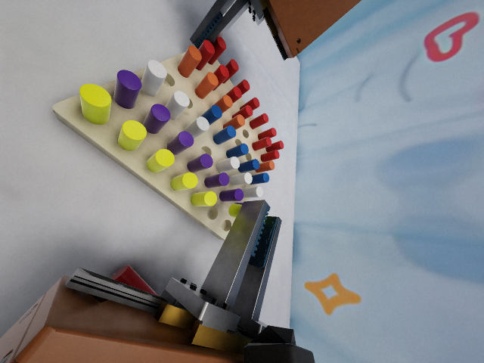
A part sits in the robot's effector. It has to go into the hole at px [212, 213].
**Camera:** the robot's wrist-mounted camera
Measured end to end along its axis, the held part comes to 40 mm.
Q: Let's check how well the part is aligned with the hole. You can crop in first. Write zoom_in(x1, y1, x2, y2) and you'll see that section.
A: zoom_in(170, 170, 270, 270)
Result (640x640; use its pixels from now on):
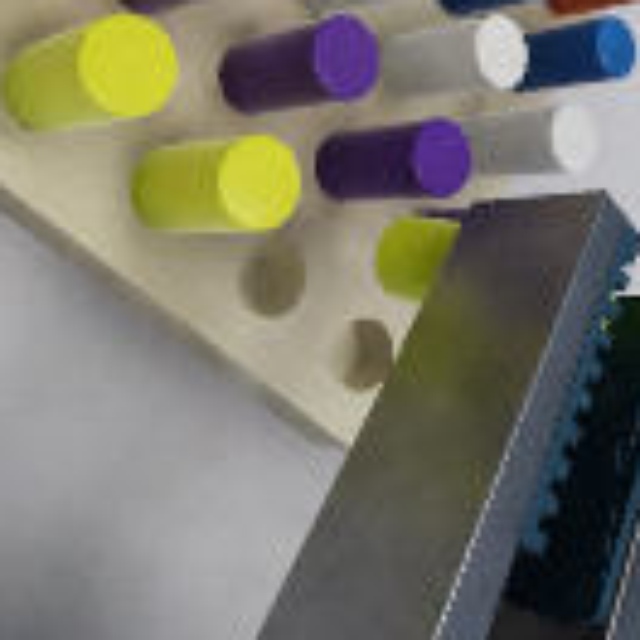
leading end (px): (408, 257)
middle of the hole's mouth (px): (274, 278)
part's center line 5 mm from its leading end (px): (426, 261)
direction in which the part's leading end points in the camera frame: [-0.64, 0.02, 0.77]
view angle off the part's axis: 37°
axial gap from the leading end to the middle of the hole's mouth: 27 mm
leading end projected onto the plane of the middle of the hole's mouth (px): (313, 255)
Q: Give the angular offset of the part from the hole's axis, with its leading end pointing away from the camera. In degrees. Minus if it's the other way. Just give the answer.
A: 4
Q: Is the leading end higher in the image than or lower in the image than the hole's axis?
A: higher
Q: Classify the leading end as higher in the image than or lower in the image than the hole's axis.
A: higher
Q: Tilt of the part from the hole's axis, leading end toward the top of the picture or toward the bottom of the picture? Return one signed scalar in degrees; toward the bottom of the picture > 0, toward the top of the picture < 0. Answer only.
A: -7
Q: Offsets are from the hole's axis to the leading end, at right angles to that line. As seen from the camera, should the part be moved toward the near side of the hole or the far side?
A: near
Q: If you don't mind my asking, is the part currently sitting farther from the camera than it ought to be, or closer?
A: farther
